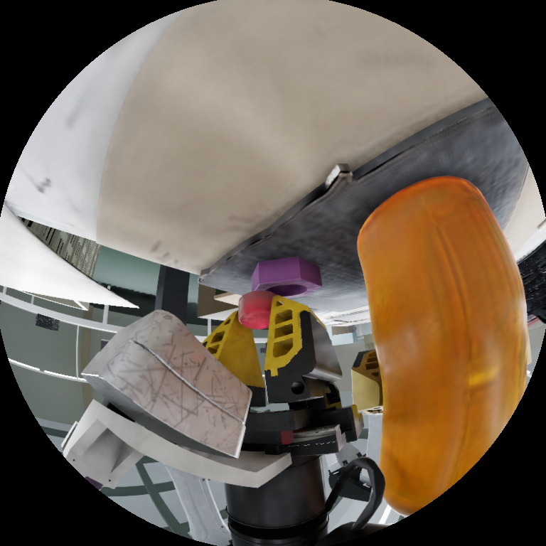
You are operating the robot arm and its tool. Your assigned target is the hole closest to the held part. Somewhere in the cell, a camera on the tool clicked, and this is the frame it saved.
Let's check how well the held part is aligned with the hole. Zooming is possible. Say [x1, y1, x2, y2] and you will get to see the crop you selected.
[180, 240, 340, 400]
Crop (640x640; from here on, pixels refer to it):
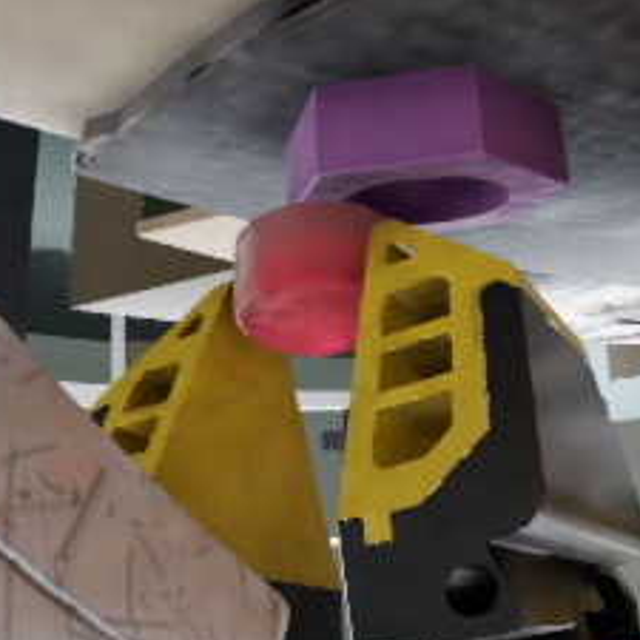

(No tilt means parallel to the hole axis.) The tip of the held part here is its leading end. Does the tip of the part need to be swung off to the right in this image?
Yes.

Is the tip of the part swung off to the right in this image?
No.

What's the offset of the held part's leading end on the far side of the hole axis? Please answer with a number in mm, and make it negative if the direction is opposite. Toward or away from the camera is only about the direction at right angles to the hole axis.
-2

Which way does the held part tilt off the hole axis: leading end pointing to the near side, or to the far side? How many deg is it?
18.5° to the far side

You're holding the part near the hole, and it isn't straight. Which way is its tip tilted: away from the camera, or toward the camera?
away
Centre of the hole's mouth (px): (425, 203)
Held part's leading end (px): (318, 244)
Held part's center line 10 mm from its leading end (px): (320, 290)
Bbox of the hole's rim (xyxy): [339, 176, 510, 225]
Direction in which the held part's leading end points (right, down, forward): [-0.08, -0.76, 0.64]
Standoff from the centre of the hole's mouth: 8 mm
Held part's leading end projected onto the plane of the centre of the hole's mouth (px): (317, 206)
